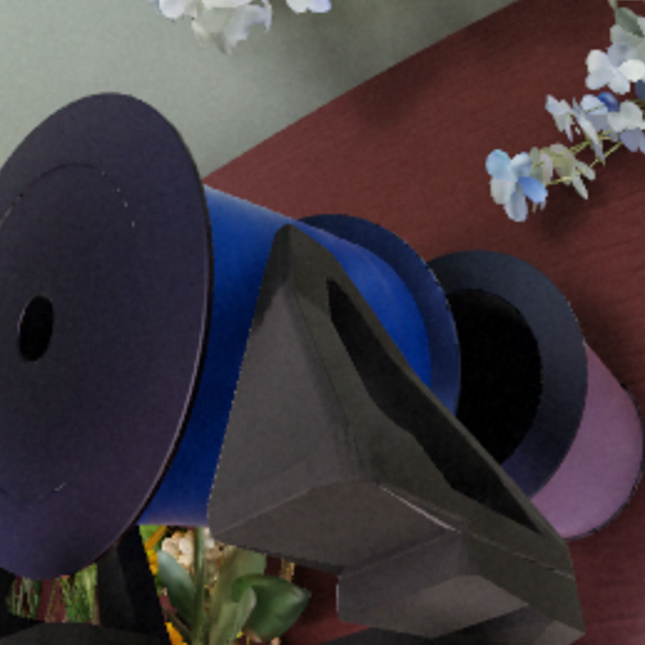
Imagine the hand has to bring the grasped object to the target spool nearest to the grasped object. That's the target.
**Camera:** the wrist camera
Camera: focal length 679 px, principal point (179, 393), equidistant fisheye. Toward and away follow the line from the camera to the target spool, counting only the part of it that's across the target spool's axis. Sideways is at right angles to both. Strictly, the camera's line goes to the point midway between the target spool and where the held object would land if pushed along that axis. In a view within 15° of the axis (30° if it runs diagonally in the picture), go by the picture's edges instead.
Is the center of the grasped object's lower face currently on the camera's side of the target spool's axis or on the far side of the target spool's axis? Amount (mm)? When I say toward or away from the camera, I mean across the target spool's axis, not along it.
22.2 mm to the far side

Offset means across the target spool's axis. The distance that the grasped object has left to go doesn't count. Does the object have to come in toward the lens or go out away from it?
in

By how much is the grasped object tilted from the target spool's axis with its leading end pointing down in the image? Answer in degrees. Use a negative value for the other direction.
-6.0

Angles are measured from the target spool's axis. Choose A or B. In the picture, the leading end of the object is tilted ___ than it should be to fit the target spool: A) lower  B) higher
B

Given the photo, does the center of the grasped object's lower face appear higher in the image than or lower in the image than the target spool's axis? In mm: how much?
16.8 mm lower

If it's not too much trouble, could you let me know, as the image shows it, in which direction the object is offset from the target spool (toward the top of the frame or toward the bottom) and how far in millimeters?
Toward the bottom of the frame, 16.8 mm

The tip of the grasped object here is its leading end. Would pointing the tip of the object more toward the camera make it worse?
No

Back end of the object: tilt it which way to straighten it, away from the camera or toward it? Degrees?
Away from the camera, 7.1°

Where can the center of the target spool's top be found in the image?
(448, 385)

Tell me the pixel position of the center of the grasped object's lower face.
(303, 381)

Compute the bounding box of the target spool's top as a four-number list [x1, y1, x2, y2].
[334, 249, 584, 533]

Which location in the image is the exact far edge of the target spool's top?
(348, 342)

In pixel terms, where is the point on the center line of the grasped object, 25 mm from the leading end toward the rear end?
(243, 369)

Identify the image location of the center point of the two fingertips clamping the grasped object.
(178, 338)

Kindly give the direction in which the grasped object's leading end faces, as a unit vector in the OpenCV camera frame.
[0.73, 0.11, 0.67]

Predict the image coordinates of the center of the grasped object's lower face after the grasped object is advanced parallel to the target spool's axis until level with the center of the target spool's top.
(372, 410)

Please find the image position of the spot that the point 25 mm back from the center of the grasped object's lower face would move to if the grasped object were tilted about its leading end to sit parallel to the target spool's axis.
(240, 356)

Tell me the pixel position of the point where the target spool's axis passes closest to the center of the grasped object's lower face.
(384, 350)
